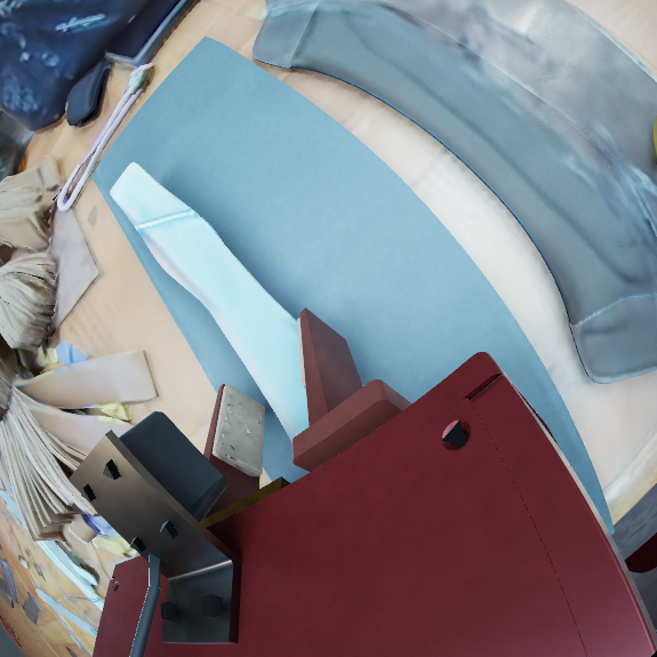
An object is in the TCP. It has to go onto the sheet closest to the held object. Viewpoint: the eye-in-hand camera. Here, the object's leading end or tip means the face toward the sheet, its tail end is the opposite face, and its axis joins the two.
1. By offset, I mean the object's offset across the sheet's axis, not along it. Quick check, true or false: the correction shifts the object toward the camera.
True
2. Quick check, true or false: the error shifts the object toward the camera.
False
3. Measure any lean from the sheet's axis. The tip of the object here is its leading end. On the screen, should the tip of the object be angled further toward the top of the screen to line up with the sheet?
No
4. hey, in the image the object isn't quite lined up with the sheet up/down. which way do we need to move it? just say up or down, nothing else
up
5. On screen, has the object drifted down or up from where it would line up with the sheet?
Down
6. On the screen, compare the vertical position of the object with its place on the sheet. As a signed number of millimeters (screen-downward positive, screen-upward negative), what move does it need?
-12 mm
